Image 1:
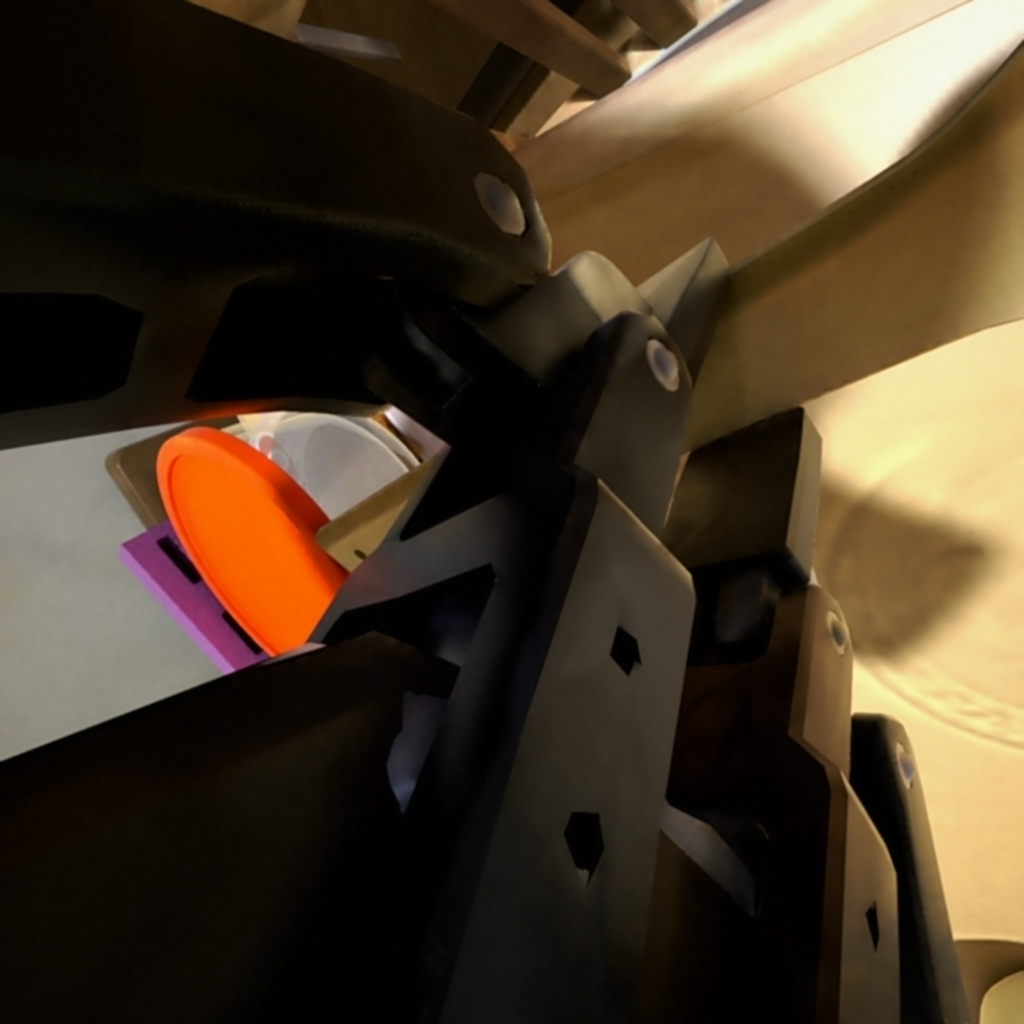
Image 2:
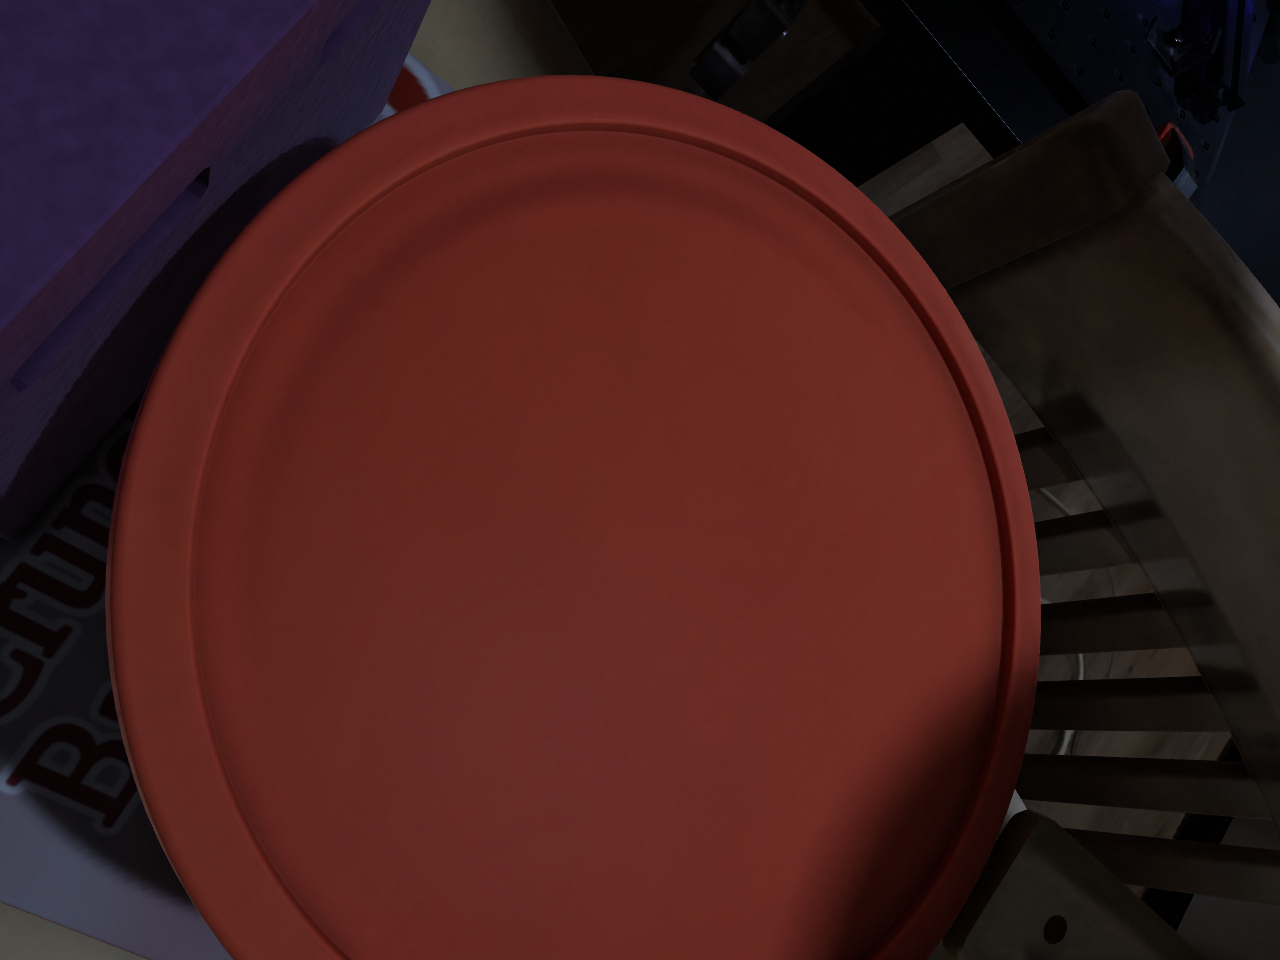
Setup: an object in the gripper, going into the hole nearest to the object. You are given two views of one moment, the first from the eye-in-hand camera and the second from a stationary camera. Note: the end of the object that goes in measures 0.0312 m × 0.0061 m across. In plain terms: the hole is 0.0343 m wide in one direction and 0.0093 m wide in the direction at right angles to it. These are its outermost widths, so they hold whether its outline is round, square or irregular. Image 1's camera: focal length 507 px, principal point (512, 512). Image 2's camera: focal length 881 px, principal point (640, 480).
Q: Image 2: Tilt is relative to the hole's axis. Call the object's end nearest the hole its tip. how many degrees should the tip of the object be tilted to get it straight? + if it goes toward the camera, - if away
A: +3°
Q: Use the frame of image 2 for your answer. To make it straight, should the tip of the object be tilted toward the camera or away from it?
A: The tip should be tilted 3° toward the camera.
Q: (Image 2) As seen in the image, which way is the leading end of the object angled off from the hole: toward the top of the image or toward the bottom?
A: top
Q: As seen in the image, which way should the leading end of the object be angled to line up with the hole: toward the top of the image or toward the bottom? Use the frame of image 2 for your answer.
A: bottom
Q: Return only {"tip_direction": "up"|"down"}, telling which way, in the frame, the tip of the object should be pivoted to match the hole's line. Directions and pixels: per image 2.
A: {"tip_direction": "down"}
